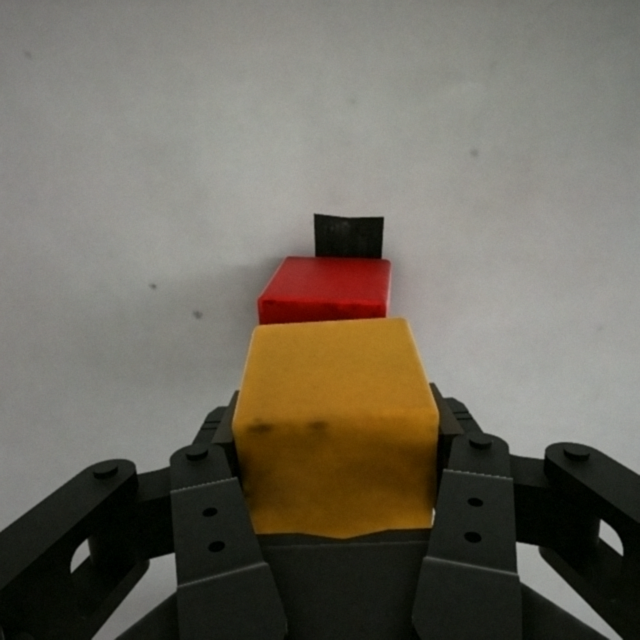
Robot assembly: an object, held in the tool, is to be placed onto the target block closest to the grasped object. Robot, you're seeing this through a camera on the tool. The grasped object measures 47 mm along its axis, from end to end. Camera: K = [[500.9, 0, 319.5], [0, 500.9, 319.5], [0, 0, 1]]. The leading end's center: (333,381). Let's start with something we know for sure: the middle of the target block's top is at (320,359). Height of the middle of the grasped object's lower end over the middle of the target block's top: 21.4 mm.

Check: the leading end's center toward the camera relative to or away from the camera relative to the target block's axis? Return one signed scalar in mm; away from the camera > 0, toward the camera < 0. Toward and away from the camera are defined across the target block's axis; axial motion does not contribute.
-7
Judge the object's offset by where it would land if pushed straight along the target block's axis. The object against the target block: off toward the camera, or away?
toward the camera
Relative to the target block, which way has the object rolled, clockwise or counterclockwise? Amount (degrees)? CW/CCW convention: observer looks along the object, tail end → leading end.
2 degrees counterclockwise
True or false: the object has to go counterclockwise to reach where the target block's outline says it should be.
False.
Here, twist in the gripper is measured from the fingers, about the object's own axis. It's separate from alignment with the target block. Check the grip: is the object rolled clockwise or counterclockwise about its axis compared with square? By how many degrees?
1 degree counterclockwise
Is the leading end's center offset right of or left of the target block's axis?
Right
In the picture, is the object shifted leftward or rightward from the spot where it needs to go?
It's shifted rightward.
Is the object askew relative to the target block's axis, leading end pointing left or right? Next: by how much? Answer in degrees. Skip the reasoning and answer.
10 degrees left
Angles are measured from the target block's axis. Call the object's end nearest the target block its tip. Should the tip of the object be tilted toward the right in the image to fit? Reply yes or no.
yes
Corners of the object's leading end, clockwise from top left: (253,323), (406,314), (404,433), (270,440)
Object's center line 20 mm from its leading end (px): (335,421)
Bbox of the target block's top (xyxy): [255, 299, 385, 415]
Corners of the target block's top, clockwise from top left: (255,299), (385,305), (381,415), (265,406)
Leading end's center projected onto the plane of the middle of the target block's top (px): (341,349)
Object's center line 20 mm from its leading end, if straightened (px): (324,420)
